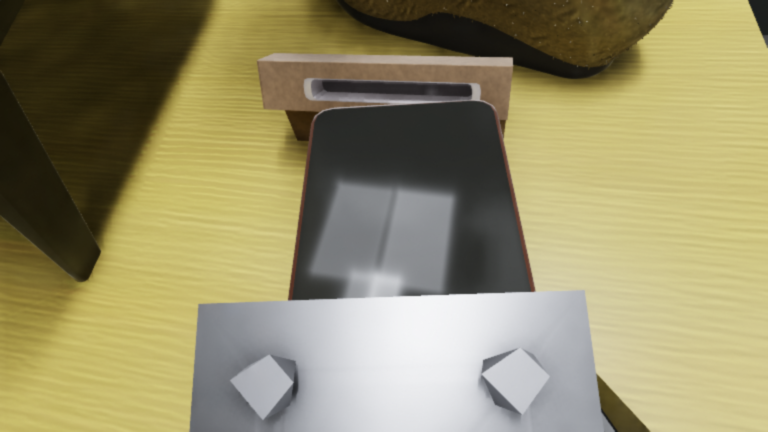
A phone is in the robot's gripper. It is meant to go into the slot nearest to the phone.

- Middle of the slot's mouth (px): (388, 92)
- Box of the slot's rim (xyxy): [310, 79, 472, 105]
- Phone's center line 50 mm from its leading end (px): (406, 206)
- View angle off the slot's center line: 18.5°
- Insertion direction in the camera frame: [0.22, -0.47, 0.86]
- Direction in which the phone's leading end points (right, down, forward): [0.00, -0.80, 0.59]
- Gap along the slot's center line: 23.8 mm
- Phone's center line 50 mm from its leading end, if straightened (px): (373, 152)
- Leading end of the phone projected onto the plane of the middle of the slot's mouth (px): (413, 95)

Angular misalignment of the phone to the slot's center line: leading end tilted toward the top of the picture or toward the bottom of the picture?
Up

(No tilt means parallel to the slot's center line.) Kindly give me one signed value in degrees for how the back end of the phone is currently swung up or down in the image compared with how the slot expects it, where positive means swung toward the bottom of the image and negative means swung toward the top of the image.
+24.9°

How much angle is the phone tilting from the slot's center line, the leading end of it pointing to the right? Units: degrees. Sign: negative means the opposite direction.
-11.7
